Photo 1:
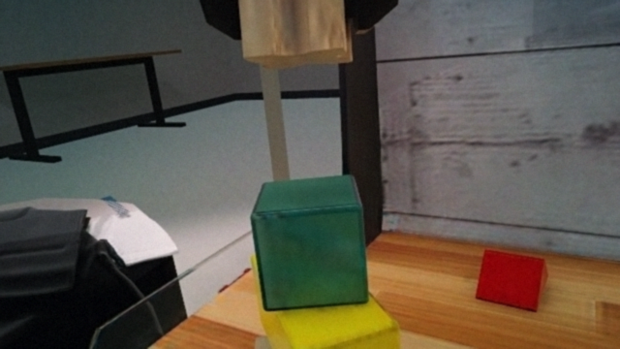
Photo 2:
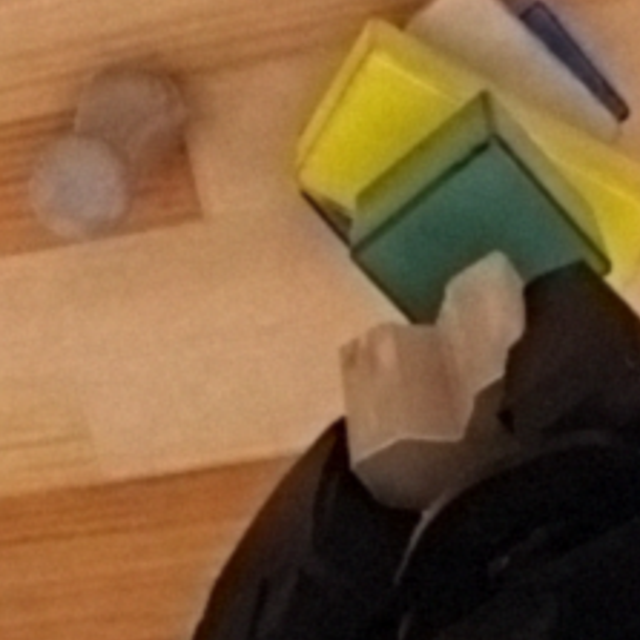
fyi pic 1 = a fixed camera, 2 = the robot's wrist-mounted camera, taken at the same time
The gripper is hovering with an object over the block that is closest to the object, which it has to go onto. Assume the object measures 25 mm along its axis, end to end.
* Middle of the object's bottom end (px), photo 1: (302, 60)
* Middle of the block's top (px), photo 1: (306, 191)
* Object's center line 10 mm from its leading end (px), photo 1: (299, 21)
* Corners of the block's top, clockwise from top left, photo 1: (261, 181), (353, 172), (362, 204), (248, 214)
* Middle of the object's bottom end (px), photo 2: (467, 365)
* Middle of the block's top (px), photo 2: (482, 264)
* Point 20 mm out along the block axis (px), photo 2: (488, 314)
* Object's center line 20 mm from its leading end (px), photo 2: (489, 457)
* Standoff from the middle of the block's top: 36.7 mm
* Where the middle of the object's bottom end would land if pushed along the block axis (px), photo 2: (459, 265)
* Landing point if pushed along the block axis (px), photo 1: (315, 193)
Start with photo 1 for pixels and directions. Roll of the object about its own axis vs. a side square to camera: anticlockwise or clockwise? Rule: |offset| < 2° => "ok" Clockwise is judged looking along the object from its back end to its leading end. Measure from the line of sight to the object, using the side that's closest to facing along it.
Clockwise
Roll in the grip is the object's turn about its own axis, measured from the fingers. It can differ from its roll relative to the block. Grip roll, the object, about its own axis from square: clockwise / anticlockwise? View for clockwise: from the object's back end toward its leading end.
Clockwise
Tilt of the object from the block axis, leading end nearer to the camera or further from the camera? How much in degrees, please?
Nearer, 10°
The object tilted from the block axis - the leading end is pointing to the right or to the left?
Left
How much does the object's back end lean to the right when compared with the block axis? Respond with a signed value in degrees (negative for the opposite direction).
+2
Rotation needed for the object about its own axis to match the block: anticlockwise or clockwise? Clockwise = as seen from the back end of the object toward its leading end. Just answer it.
Anticlockwise
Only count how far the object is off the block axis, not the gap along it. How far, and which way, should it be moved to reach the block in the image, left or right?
2.6 mm left
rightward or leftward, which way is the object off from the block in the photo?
rightward
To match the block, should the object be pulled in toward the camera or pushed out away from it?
Pushed out
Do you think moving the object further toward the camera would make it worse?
Yes
